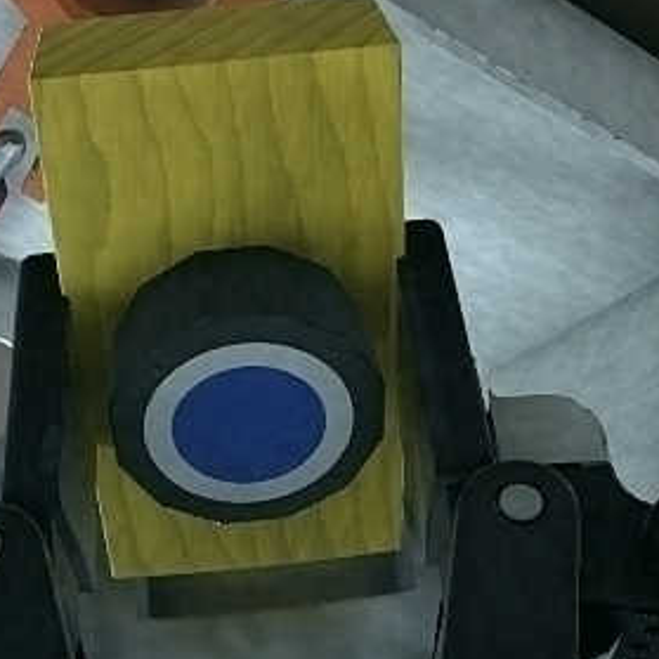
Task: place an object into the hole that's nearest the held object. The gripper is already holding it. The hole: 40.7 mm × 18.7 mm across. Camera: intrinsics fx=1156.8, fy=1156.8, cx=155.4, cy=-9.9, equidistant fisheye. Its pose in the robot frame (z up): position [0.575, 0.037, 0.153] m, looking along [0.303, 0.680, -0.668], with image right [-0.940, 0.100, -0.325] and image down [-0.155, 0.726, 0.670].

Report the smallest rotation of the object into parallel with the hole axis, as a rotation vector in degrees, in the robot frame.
[-23, 0, -9]

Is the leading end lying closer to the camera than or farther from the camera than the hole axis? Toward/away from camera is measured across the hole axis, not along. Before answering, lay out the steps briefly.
Leading end at [252, 524], hole at [271, 549]
Gap along the axis ≈ 6.6 mm
Pushed straight in, it lands at [254, 539]
Its miss has a component of 11.5 px farther from the camera
Scale that way ≈ 6.14 px/mm
Offset = 11.5 / 6.14 = 1.9 mm
Answer: farther

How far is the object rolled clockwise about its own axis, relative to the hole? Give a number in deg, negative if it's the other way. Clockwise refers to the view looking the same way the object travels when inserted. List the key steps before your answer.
Across its leading end, its midline runs from [114, 536] to [390, 508]
Matched to the hole, that would run from [114, 536] to [390, 508]
So it's rolled about 0°
Answer: 0

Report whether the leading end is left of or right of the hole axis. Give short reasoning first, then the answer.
Leading end at [252, 524], hole at [271, 549]
Gap along the axis ≈ 6.6 mm
Pushed straight in, it lands at [254, 539]
Its miss has a component of 16.4 px left
Scale that way ≈ 6.77 px/mm
Offset = 16.4 / 6.77 = 2.4 mm
Answer: left

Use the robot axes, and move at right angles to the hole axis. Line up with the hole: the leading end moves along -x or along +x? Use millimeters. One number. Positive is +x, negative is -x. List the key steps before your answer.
Move right ≈ 2.4 mm, along [-0.94, 0.00, -0.34]
Move farther from the camera ≈ -1.9 mm, along [0.34, 0.00, -0.94]
x: 2.4 × -0.94 + -1.9 × 0.34 = -2.9 mm
Answer: -2.9

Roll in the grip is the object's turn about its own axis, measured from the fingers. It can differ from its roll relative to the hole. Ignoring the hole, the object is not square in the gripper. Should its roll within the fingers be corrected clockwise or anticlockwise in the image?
Clockwise

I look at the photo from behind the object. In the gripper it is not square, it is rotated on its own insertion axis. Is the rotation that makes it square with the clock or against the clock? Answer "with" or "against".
with

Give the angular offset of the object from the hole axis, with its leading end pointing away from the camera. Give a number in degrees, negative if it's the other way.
-25

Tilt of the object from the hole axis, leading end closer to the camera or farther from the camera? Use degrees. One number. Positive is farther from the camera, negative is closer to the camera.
-25

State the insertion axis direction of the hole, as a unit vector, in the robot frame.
[0.00, 1.00, 0.00]

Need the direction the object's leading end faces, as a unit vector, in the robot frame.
[-0.15, 0.91, 0.40]

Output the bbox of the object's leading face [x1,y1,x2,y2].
[112, 468, 401, 580]

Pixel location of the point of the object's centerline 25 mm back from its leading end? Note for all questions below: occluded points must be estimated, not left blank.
[242, 392]

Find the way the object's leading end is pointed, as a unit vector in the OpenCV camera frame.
[0.10, 0.95, 0.31]

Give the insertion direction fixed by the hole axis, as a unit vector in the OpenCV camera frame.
[0.10, 0.73, 0.68]

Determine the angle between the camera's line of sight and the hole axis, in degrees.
19

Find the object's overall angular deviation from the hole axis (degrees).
25
